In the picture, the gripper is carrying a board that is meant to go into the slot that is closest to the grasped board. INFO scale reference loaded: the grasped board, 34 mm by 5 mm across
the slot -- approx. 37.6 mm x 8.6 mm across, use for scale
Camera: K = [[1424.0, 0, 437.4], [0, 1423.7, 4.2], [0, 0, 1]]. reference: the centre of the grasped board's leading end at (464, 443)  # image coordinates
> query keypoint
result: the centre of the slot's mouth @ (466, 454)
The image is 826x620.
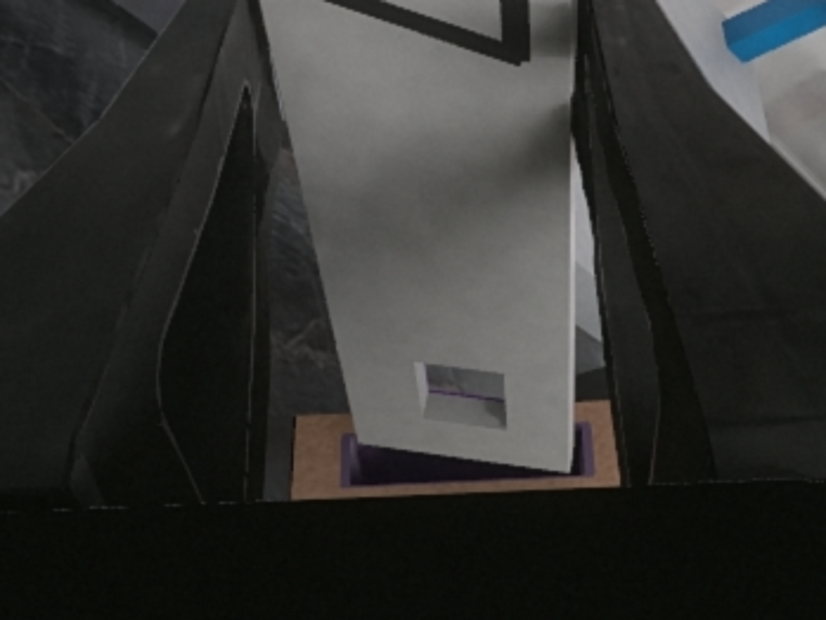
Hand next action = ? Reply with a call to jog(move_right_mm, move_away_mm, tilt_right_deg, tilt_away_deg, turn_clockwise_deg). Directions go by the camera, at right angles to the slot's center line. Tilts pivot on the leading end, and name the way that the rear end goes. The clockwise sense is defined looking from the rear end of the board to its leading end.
jog(0.0, 0.2, -1, -1, -11)
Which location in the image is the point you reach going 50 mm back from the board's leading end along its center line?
(445, 268)
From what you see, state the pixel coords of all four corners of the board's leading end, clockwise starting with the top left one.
(363, 415), (573, 443), (569, 473), (357, 443)
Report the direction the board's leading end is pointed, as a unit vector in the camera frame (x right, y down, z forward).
[0.06, 0.69, 0.72]
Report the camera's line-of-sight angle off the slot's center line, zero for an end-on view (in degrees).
25°
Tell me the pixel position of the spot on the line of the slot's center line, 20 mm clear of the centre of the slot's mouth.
(458, 396)
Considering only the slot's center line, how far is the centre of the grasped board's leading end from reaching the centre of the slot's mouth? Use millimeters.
4.4 mm
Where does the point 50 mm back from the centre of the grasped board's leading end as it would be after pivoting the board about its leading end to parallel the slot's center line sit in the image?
(441, 275)
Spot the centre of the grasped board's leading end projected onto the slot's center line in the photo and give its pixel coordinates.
(464, 442)
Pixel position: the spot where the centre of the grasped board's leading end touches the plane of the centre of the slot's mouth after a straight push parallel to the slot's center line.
(466, 456)
